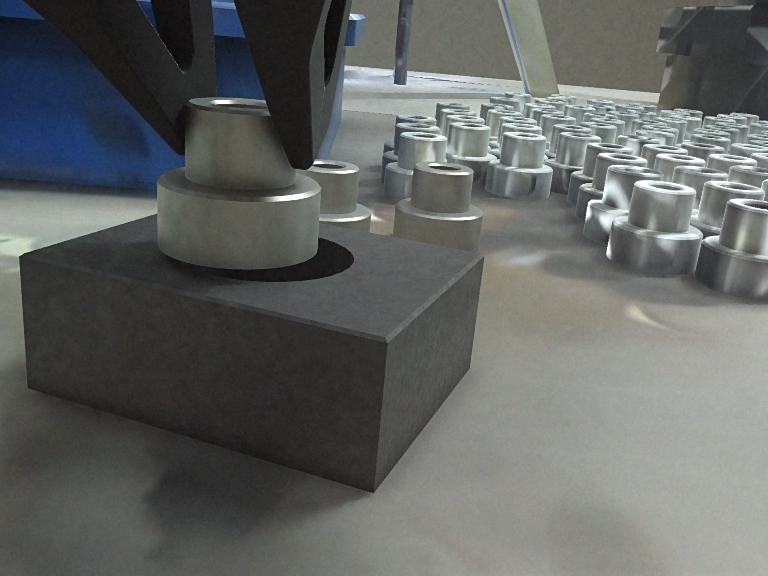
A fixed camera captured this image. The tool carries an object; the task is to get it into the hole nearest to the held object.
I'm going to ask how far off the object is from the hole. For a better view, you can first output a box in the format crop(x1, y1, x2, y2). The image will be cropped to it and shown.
crop(20, 0, 490, 470)
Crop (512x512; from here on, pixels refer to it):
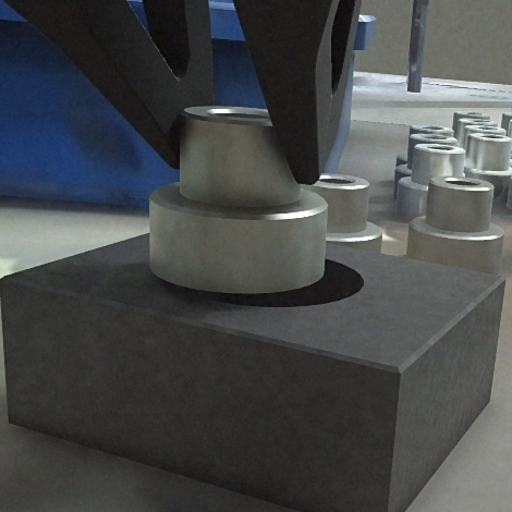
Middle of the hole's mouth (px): [267, 275]
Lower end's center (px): [238, 267]
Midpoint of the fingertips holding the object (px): [254, 154]
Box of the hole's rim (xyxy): [167, 250, 363, 307]
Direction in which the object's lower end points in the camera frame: [-0.08, 0.94, 0.32]
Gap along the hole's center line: 2.0 mm
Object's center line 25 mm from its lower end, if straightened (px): [242, 119]
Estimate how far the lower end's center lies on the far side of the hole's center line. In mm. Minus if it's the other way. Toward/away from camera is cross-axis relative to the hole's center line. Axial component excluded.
-2.0
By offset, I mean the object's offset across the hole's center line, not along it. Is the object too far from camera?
No
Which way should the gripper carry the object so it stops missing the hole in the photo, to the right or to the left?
It should carry it to the right.
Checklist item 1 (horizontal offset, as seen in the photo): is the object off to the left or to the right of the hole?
Left
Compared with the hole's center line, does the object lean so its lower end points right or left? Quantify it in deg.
0 degrees
